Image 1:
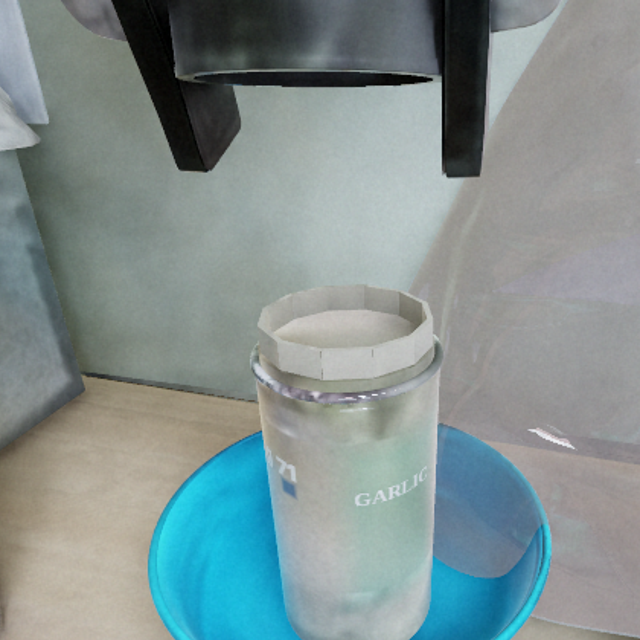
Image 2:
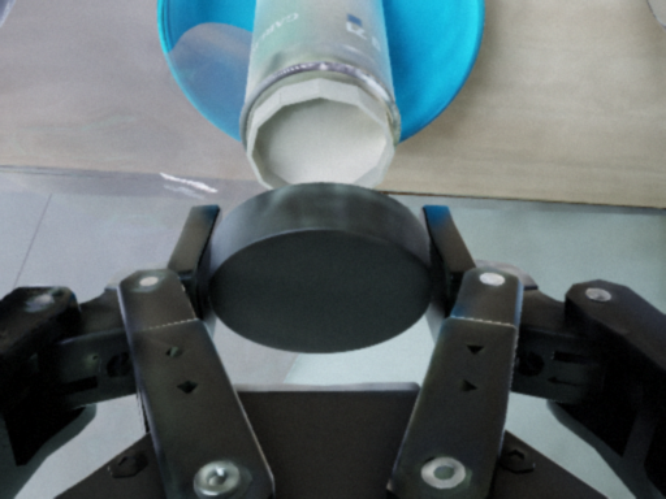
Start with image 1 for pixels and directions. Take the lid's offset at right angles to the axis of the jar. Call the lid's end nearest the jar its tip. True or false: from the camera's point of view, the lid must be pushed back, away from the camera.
True
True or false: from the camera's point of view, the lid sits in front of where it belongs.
True
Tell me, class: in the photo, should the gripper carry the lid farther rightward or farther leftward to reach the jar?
It should carry it farther rightward.
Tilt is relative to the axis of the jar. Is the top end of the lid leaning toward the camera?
No
